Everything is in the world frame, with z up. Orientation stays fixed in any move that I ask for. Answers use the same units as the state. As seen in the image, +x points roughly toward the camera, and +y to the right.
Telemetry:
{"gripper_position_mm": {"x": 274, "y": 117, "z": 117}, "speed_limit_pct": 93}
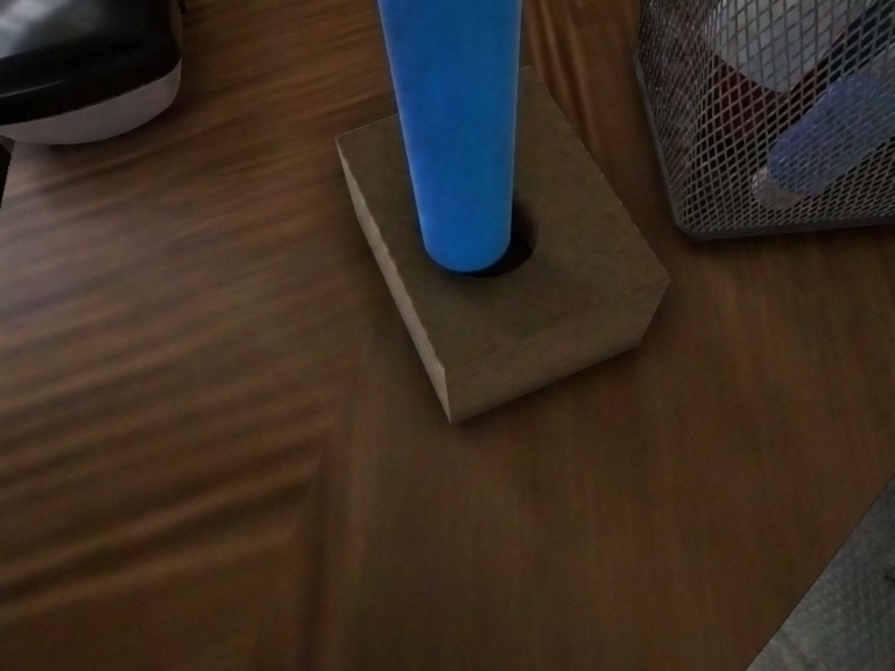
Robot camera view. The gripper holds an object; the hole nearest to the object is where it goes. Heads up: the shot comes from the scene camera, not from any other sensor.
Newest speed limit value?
93%
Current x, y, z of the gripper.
{"x": 274, "y": 117, "z": 117}
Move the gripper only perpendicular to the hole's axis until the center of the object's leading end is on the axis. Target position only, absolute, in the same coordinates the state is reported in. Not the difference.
{"x": 270, "y": 120, "z": 117}
